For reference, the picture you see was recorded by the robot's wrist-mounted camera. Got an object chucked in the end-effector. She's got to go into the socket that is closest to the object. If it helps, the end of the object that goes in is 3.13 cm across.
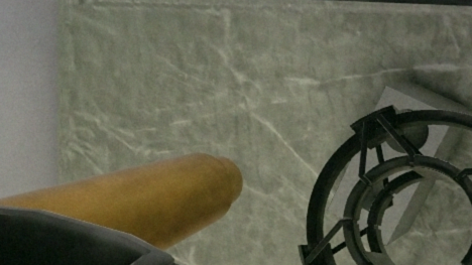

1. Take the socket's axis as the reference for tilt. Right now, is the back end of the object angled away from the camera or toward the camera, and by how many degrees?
Toward the camera, 10 degrees
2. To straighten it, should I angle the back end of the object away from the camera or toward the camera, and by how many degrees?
Away from the camera, 10 degrees
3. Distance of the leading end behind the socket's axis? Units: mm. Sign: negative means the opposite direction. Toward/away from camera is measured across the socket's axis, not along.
0.4
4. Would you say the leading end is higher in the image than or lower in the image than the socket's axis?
higher
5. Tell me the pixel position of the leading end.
[218, 181]
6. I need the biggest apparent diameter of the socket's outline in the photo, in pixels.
45 px
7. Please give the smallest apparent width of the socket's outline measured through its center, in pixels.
44 px
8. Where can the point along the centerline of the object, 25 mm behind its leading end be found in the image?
[195, 190]
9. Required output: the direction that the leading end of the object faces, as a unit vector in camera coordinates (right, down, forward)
[0.48, -0.15, 0.86]
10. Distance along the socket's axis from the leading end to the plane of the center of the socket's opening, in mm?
242.6 mm
